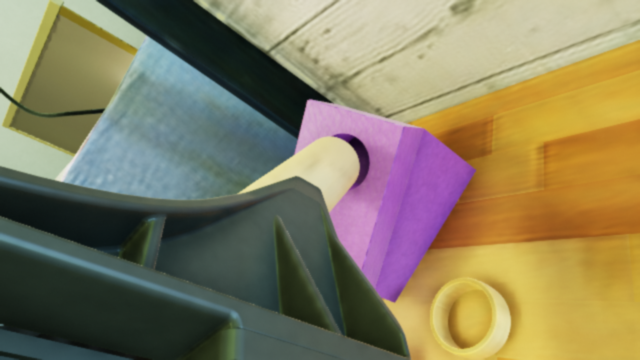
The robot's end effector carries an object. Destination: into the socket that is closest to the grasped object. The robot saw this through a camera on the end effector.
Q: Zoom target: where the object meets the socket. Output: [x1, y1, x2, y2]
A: [290, 110, 400, 220]
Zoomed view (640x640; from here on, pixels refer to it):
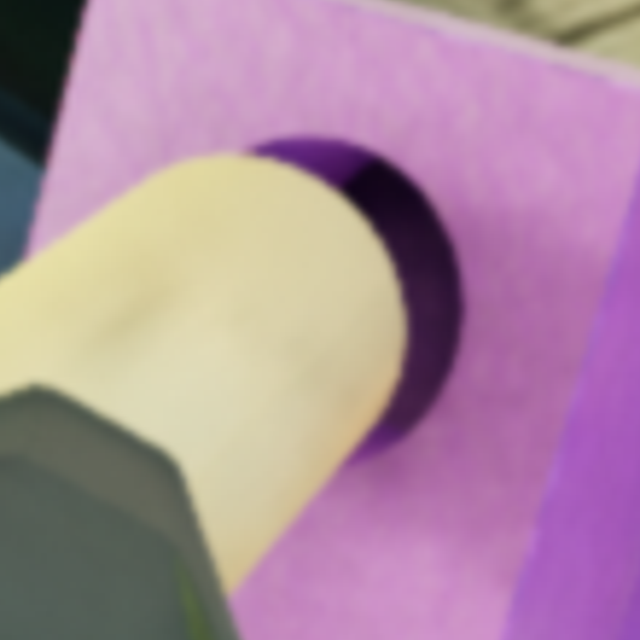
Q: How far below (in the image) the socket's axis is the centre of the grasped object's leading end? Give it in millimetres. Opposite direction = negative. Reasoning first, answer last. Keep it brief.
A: Leading end at [245, 316], socket at [305, 304]
Gap along the axis ≈ 9.7 mm
Pushed straight in, it lands at [291, 311]
Its miss has a component of 5.3 px down in the image
Scale that way ≈ 11.04 px/mm
Offset = 5.3 / 11.04 = 0.5 mm
Answer: 0.5
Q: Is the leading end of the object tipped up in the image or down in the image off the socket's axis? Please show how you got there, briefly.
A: Leading end at [245, 316]
20 mm back along its center line: [165, 388]
If it were straight, that would be at [137, 327]
The difference has a component of 62.8 px down in the image
At about 12.46 px/mm, that's 62.8 / 12.46 = 5.0 mm
Its rear end leans asin(5.0 / 20) = 14° that way, so its leading end points up in the image
Answer: Up
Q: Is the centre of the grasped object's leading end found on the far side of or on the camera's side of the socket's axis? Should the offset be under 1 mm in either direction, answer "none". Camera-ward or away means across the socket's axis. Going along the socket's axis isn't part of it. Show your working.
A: Leading end at [245, 316], socket at [305, 304]
Gap along the axis ≈ 9.7 mm
Pushed straight in, it lands at [291, 311]
Its miss has a component of 15.1 px away from the camera
Scale that way ≈ 10.05 px/mm
Offset = 15.1 / 10.05 = 1.5 mm
Answer: Far side
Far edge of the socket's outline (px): [158, 320]
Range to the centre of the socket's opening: 22.7 cm
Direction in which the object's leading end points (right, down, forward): [0.35, -0.32, 0.88]
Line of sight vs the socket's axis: 24 deg
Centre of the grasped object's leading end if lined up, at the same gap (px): [260, 309]
